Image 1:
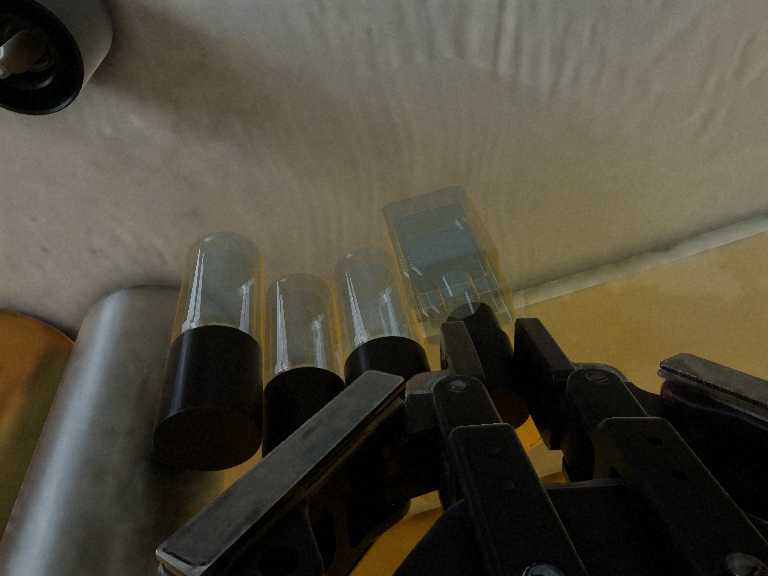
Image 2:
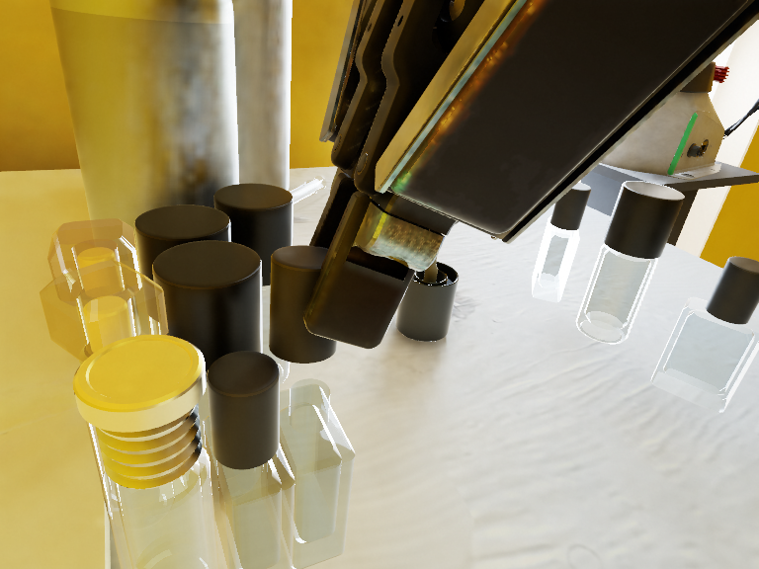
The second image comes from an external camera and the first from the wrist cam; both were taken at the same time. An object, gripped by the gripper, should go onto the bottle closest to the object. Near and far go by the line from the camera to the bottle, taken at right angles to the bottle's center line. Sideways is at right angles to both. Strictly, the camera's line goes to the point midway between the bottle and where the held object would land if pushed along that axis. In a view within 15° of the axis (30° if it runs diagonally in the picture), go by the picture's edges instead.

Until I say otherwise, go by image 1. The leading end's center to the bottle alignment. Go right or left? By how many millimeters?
0.2 mm left
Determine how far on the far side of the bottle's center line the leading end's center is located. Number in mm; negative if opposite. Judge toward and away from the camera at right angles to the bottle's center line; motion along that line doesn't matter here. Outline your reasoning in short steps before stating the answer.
Image 1: leading end at x=480, y=348, bottle at x=462, y=304
Image 2: leading end at x=303, y=345, bottle at x=310, y=391
Let g be the gap along the axis, d the offset away from image 1's camera, and s the offset to the right in image 1
s ≈ 0.2 mm
In image 1 it looks 15.1 mm out along the axis: 0.7 g + 0.72 d = 15.1
In image 2 it looks 12.8 mm out along the axis: 0.75 g - 0.32 d - 0.58 s = 12.8
Solving: g = 18.5 mm, d = 3.0 mm
So: 3.0
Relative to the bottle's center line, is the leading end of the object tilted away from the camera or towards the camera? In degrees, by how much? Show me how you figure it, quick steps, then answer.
Leading end at x=480, y=348
20 mm back along its center line: x=492, y=395
If it were straight, that would be at x=500, y=395
The difference has a component of 2.8 px towards the camera
At about 2.05 px/mm, that's 2.8 / 2.05 = 1.4 mm
Its back end leans asin(1.4 / 20) = 4° that way, so its leading end points away from the camera
So: 4° away
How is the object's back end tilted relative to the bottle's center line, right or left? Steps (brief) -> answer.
Leading end at x=480, y=348
20 mm back along its center line: x=492, y=395
If it were straight, that would be at x=500, y=395
The difference has a component of 6.5 px left
At about 3.4 px/mm, that's 6.5 / 3.4 = 1.9 mm
Its back end leans asin(1.9 / 20) = 5° that way, so its leading end points right
So: left
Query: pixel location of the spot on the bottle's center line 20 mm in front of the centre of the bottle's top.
x=479, y=345
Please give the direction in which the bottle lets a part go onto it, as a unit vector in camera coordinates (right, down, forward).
[-0.16, -0.63, 0.76]
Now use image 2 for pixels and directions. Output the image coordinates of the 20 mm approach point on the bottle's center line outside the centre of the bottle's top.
x=312, y=338
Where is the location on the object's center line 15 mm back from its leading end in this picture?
x=305, y=298
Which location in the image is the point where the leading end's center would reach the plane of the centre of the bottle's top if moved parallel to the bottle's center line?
x=301, y=395
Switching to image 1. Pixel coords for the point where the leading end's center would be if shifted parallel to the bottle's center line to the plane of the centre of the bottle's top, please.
x=465, y=310
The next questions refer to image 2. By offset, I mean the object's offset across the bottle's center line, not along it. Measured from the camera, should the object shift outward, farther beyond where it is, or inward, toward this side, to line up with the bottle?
Outward
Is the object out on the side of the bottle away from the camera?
No
